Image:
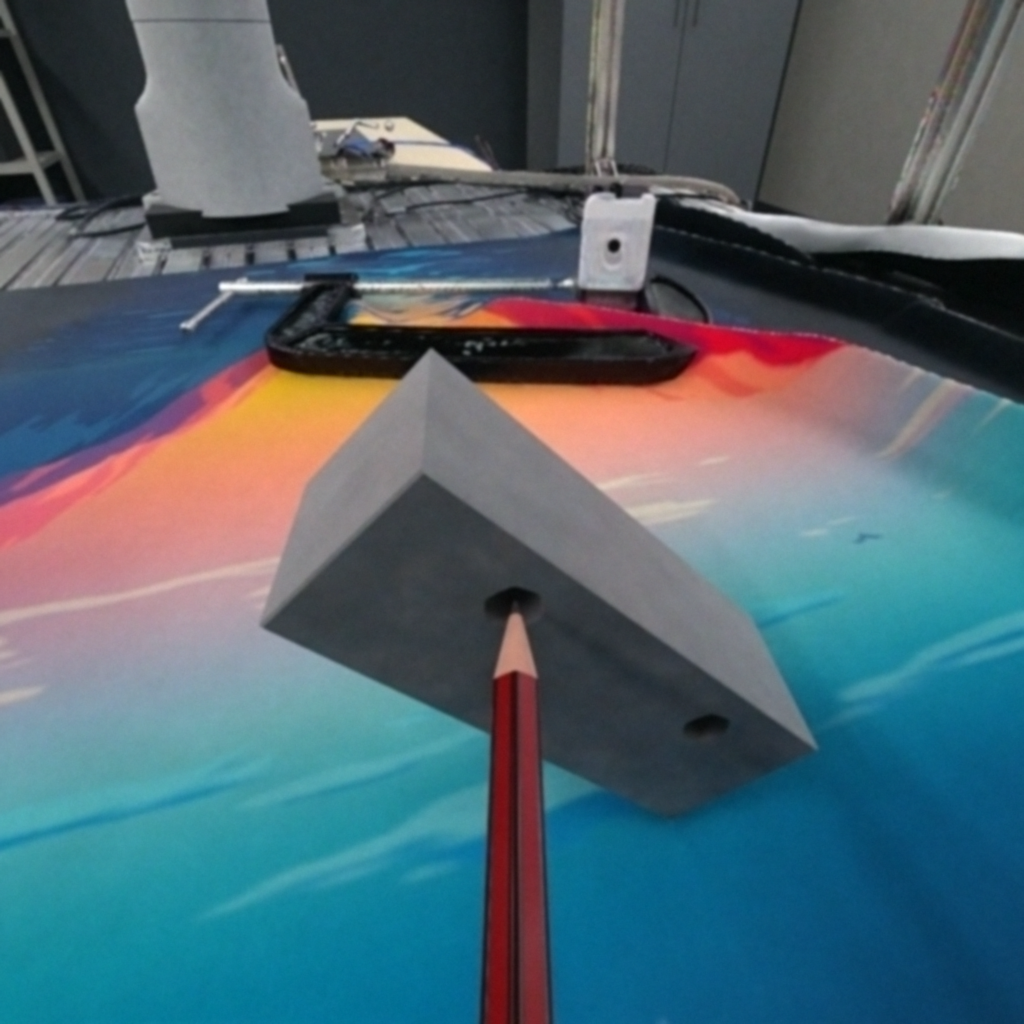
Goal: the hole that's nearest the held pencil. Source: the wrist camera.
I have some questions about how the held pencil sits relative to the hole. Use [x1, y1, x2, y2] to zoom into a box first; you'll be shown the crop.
[380, 510, 690, 820]
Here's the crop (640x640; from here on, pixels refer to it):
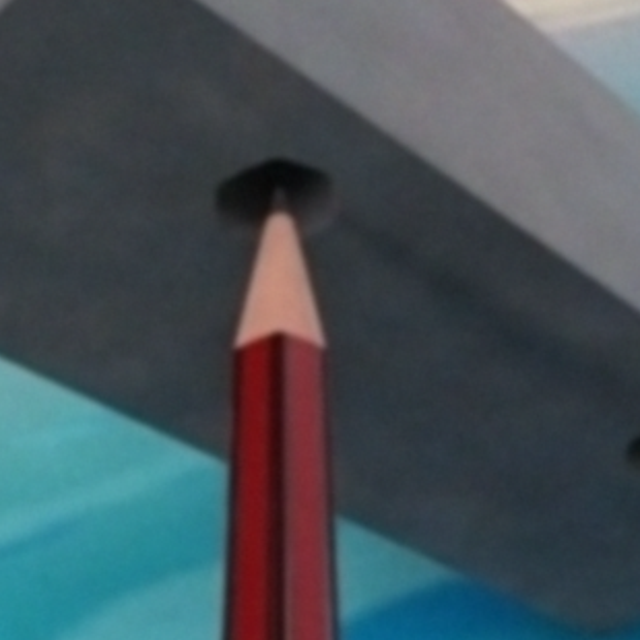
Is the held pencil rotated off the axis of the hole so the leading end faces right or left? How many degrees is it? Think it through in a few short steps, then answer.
Leading end at [279, 188]
30 mm back along its center line: [280, 504]
If it were straight, that would be at [316, 533]
The difference has a component of 32.0 px left
At about 15.81 px/mm, that's 32.0 / 15.81 = 2.0 mm
Its rear end leans asin(2.0 / 30) = 4° that way, so its leading end points right
Answer: 4° right
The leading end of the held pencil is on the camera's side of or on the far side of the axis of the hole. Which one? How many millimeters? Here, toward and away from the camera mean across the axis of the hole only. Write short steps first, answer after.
Leading end at [279, 188], hole at [276, 204]
Gap along the axis ≈ 2.1 mm
Pushed straight in, it lands at [277, 170]
Its miss has a component of 33.2 px towards the camera
Scale that way ≈ 8.07 px/mm
Offset = 33.2 / 8.07 = 4.1 mm
Answer: 4.1 mm to the camera's side
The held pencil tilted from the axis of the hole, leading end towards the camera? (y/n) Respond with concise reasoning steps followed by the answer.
Leading end at [279, 188]
30 mm back along its center line: [280, 504]
If it were straight, that would be at [316, 533]
The difference has a component of 29.0 px towards the camera
At about 8.24 px/mm, that's 29.0 / 8.24 = 3.5 mm
Its rear end leans asin(3.5 / 30) = 7° that way, so its leading end points away from the camera
Answer: No
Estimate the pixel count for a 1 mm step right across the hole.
11.6
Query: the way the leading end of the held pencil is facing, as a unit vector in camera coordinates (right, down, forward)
[0.00, -0.53, 0.85]
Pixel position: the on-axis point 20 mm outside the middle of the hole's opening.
[296, 406]
